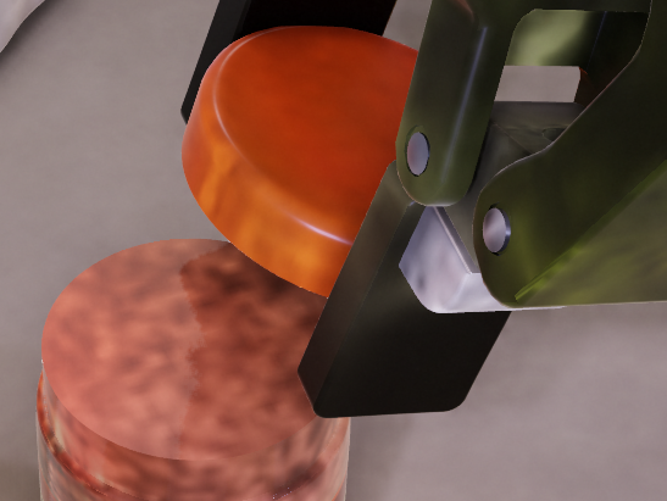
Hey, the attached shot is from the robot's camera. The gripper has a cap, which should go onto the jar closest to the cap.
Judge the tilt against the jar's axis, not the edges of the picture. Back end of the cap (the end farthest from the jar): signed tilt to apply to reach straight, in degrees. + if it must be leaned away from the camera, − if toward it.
-5°
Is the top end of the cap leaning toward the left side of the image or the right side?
Right side
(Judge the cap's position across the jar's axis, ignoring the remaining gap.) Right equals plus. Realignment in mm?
-18.7 mm
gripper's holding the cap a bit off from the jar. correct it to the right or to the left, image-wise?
to the left
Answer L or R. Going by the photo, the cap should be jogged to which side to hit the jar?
L
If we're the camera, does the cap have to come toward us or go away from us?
toward us
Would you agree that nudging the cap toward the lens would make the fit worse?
No
